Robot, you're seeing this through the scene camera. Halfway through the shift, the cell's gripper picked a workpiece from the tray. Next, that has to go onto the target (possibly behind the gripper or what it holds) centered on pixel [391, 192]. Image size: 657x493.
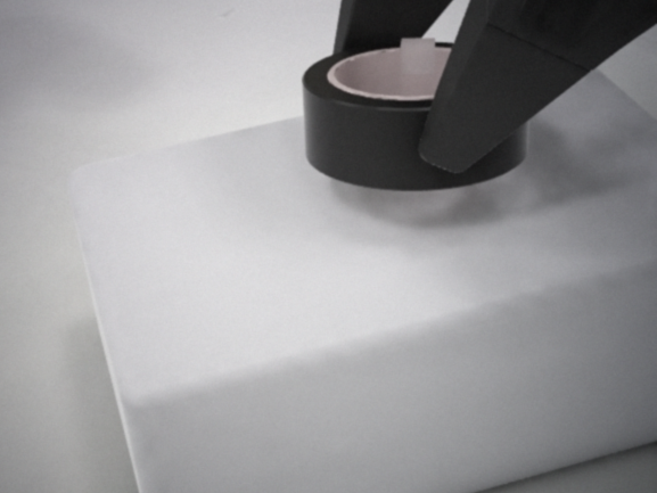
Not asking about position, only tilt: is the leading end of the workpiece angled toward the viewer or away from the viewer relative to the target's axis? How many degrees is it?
Toward, 9°
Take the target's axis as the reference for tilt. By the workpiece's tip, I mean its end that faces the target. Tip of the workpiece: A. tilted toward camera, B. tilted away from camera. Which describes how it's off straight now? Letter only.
A
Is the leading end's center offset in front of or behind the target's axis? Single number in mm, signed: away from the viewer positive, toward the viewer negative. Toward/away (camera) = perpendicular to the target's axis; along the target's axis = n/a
+2.1
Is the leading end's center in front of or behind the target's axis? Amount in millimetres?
Behind, 2.1 mm
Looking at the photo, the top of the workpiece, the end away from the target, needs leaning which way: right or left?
left
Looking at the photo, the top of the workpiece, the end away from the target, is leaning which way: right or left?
right
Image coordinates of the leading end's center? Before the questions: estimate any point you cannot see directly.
(415, 150)
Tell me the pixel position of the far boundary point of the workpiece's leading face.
(411, 114)
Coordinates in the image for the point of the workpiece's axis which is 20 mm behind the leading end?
(415, 71)
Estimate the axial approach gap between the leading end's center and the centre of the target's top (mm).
10.2 mm
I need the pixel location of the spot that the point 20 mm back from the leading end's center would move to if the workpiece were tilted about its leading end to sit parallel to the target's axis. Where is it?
(411, 77)
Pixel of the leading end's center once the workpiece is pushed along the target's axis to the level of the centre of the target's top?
(418, 186)
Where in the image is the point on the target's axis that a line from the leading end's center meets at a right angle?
(388, 157)
